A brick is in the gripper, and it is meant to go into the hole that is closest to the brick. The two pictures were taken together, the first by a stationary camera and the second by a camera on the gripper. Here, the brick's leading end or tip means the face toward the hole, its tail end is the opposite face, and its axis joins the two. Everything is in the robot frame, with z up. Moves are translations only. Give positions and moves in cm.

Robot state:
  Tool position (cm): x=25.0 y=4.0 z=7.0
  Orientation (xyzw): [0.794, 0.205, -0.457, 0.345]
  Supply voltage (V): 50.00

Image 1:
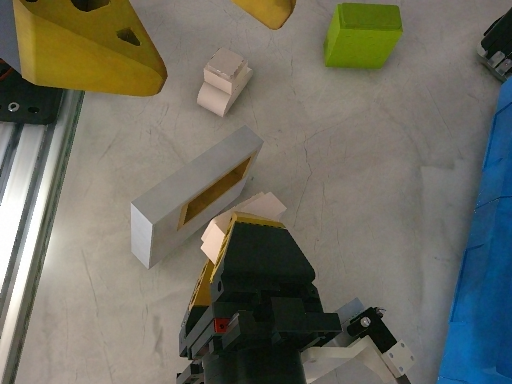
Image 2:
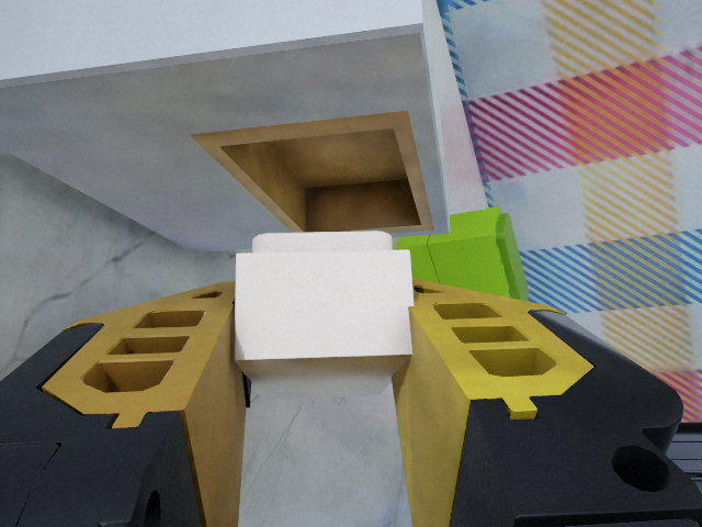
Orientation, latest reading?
[0.794, 0.205, -0.457, 0.345]
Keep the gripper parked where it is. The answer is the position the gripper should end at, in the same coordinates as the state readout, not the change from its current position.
x=25.0 y=4.0 z=7.0
